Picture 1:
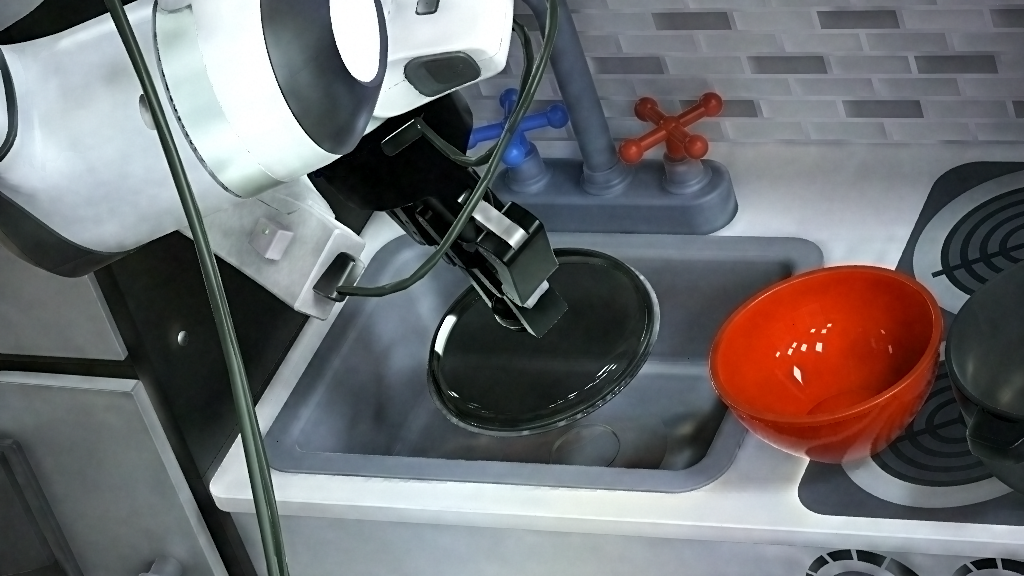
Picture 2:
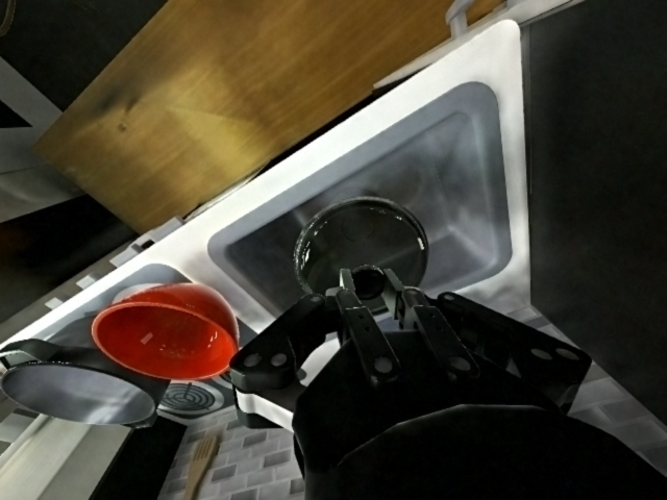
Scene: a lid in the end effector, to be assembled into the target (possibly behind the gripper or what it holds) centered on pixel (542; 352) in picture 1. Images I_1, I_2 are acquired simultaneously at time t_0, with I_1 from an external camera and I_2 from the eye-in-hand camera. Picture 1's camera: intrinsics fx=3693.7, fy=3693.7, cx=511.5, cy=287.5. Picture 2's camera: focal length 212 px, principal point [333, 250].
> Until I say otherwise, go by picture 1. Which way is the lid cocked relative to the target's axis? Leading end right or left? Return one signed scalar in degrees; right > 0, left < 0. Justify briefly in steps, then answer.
Leading end at [543, 346]
10 mm back along its center line: [536, 332]
If it were straight, that would be at [538, 331]
The difference has a component of 1.7 px left
At about 2.04 px/mm, that's 1.7 / 2.04 = 0.8 mm
Its tail end leans asin(0.8 / 10) = 5° that way, so its leading end points right
Answer: 5
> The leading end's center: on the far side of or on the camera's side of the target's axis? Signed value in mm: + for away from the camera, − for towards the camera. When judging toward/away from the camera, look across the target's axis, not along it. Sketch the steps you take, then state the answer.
Picture 1: leading end at [543, 346], target at [542, 352]
Picture 2: leading end at [360, 262], target at [369, 258]
Let g be the gap along the axis, d the offset away from picture 1's camera, and s the offset to the right in picture 1
s ≈ 1.6 mm
In picture 1 it looks 2.5 mm out along the axis: 0.8 g + 0.6 d = 2.5
In picture 2 it looks -8.6 mm across the axis (right is positive): 0.67 d - 0.74 s = -8.6
Solving: g = 11.4 mm, d = -11.1 mm
Answer: -11.1
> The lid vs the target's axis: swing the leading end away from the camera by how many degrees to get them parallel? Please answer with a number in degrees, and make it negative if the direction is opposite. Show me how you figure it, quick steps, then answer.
Leading end at [543, 346]
10 mm back along its center line: [536, 332]
If it were straight, that would be at [538, 331]
The difference has a component of 1.0 px towards the camera
At about 1.22 px/mm, that's 1.0 / 1.22 = 0.8 mm
Its tail end leans asin(0.8 / 10) = 5° that way, so its leading end points away from the camera
Answer: -5
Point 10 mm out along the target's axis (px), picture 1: [536, 337]
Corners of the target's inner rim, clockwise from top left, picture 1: [403, 245], [801, 254], [698, 471], [282, 450]
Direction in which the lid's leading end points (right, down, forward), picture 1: [0.34, 0.68, 0.65]
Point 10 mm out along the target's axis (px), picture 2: [371, 264]
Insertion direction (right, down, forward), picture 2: [-0.06, -0.54, 0.84]
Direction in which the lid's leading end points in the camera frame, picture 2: [-0.02, -0.44, 0.90]
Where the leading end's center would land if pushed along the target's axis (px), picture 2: [358, 255]
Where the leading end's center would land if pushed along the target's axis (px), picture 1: [549, 363]
